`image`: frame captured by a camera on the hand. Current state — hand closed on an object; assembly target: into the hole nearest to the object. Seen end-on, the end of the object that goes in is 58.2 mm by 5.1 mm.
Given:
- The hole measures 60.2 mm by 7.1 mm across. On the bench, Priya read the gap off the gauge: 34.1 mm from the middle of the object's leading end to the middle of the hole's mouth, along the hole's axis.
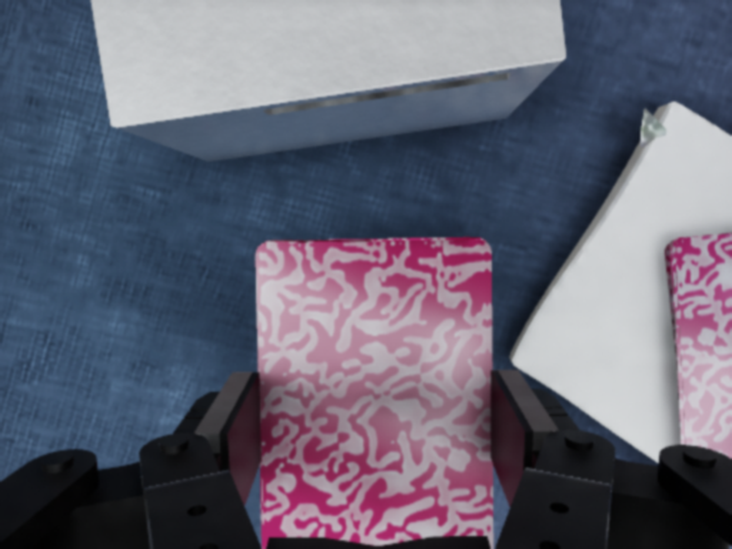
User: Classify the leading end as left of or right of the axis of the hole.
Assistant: left
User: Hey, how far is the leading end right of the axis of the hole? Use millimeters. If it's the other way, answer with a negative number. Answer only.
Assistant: -7.7
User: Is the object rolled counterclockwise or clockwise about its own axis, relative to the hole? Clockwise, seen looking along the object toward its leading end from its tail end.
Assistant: clockwise
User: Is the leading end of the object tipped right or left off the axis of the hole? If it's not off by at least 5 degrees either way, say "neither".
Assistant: right
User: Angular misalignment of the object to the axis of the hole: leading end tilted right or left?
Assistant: right
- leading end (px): (373, 237)
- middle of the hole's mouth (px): (386, 94)
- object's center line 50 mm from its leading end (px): (375, 437)
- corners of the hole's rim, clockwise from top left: (261, 109), (512, 72), (507, 79), (267, 115)
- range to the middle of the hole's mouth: 15.5 cm
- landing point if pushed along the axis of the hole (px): (354, 98)
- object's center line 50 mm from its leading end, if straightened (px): (400, 435)
